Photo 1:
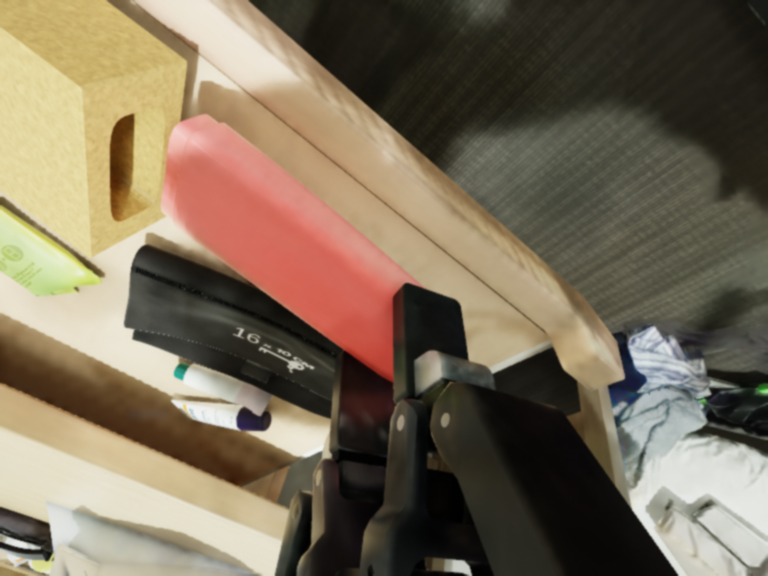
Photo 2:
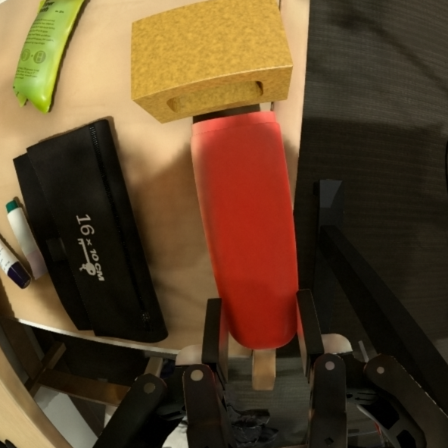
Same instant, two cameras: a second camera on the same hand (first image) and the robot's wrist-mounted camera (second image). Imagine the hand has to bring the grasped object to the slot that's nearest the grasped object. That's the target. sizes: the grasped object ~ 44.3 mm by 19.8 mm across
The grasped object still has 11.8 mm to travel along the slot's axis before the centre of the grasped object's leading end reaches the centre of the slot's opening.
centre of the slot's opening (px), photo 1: [137, 168]
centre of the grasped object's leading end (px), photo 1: [183, 166]
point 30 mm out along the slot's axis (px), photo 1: [205, 219]
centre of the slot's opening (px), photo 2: [215, 97]
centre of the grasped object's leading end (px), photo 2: [233, 121]
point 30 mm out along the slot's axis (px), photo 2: [223, 154]
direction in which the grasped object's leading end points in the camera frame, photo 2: [-0.15, -0.98, -0.11]
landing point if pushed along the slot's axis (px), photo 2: [230, 101]
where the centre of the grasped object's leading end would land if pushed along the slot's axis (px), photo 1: [157, 146]
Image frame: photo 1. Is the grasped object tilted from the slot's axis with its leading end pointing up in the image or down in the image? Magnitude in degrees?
up, 1°
